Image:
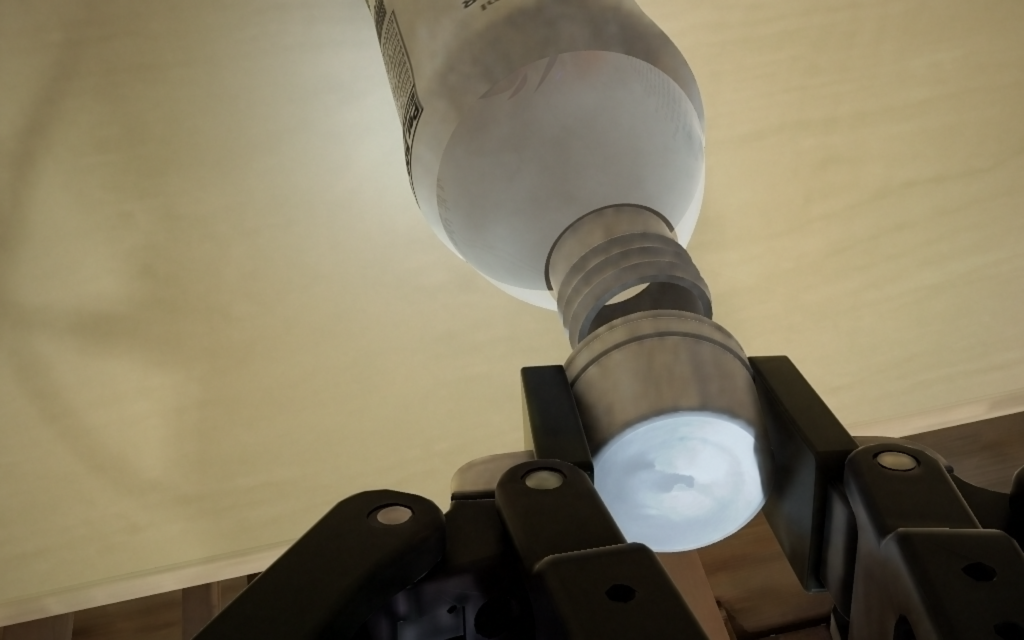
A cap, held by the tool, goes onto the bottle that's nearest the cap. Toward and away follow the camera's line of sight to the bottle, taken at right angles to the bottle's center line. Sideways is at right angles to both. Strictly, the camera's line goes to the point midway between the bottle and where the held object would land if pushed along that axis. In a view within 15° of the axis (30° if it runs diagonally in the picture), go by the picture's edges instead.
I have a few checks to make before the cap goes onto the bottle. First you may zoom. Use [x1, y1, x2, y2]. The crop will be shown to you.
[440, 190, 840, 590]
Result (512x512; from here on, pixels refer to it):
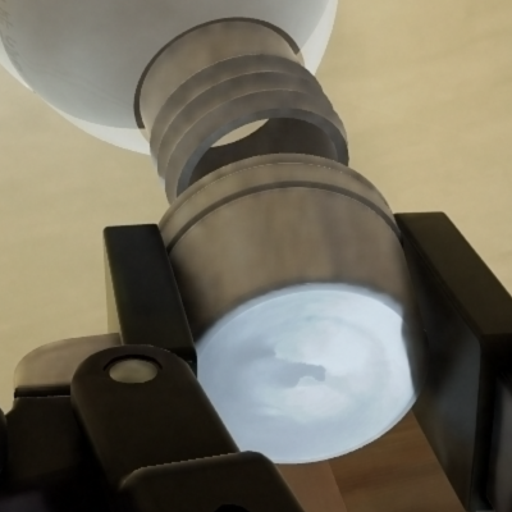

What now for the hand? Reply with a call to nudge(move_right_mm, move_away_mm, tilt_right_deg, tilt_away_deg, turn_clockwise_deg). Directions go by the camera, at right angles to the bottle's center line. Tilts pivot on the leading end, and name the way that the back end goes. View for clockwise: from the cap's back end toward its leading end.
nudge(3.3, 0.5, 6, 9, 0)
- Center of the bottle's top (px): [263, 180]
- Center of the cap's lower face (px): [272, 255]
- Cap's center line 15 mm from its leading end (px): [293, 332]
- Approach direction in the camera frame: [-0.21, -0.63, 0.75]
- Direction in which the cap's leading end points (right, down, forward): [-0.05, -0.56, 0.83]
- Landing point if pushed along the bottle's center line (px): [240, 188]
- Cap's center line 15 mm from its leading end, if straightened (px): [310, 339]
